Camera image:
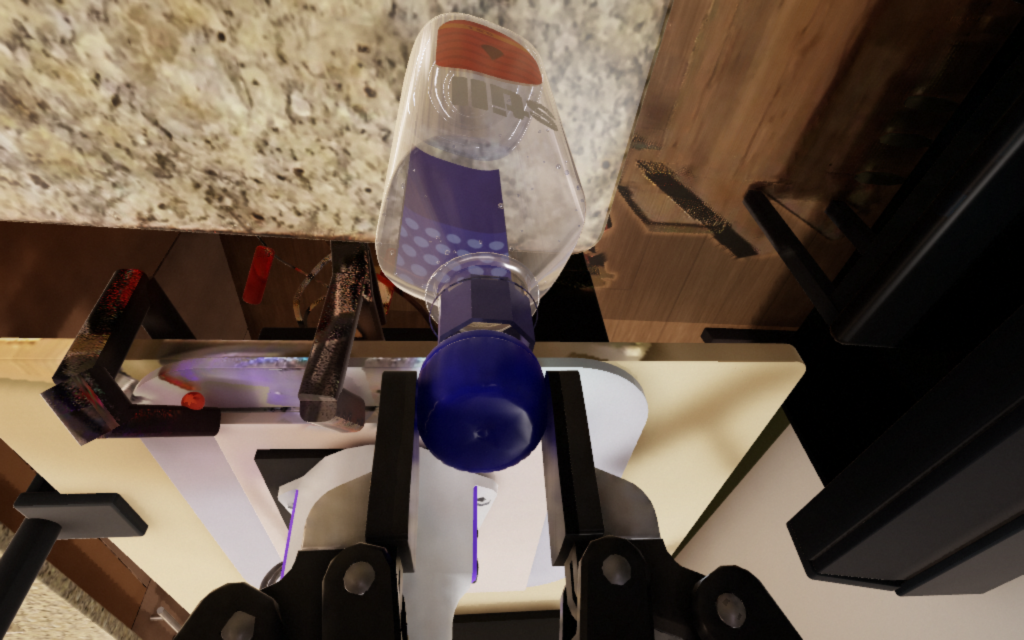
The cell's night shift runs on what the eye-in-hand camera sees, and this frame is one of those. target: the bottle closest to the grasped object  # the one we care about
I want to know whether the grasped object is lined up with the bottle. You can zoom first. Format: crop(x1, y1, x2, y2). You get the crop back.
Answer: crop(360, 270, 610, 520)
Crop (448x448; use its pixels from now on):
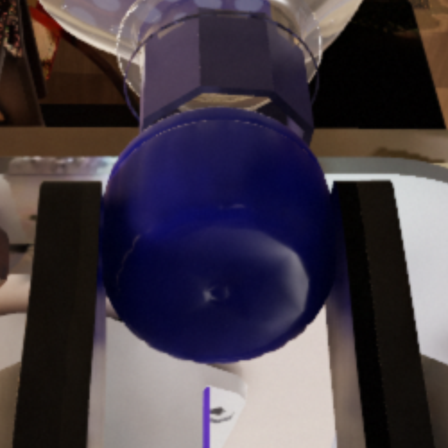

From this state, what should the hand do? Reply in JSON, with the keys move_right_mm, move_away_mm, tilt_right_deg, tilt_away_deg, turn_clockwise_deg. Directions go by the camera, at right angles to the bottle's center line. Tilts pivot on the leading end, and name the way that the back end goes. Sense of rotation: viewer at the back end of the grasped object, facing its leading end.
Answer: {"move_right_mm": 1.6, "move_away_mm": -2.0, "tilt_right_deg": -1, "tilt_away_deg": 14, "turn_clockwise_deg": 0}
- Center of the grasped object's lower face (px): (216, 194)
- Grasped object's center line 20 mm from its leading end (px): (222, 290)
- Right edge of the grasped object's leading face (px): (323, 188)
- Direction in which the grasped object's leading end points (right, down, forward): [-0.09, -0.51, 0.86]
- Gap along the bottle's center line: 7 mm
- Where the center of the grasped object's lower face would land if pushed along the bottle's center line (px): (214, 157)
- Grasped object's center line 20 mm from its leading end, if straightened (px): (221, 316)
